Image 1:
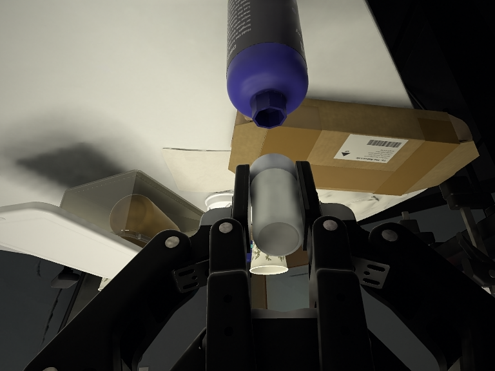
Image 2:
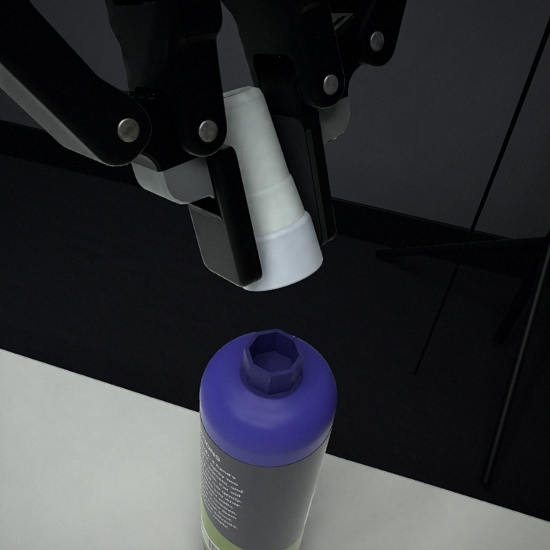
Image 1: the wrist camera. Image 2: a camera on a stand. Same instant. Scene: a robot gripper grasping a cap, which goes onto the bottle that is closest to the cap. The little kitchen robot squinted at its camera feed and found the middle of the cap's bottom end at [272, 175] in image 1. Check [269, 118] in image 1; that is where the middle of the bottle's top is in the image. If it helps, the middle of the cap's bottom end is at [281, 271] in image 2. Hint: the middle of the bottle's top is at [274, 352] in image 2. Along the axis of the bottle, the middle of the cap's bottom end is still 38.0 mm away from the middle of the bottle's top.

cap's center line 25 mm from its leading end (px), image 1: [275, 201]
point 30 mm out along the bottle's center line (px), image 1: [272, 162]
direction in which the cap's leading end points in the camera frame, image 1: [0.03, -0.48, 0.88]
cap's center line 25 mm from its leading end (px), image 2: [255, 190]
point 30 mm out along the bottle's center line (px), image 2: [281, 291]
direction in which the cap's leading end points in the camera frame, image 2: [0.29, 0.90, 0.33]
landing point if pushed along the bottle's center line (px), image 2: [271, 350]
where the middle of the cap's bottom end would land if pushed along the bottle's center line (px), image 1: [268, 117]
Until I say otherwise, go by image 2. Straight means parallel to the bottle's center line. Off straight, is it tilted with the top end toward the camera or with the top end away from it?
Top away
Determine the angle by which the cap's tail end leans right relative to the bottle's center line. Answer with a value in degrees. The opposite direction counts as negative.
-23
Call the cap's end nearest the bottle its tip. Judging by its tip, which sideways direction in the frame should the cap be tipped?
Left
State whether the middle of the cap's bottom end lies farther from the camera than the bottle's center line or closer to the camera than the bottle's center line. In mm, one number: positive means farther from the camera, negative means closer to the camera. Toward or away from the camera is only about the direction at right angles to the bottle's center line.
0.3
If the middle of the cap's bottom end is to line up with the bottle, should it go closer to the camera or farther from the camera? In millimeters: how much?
0.3 mm closer
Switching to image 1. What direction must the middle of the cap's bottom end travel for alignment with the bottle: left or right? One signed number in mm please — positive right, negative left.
0.3
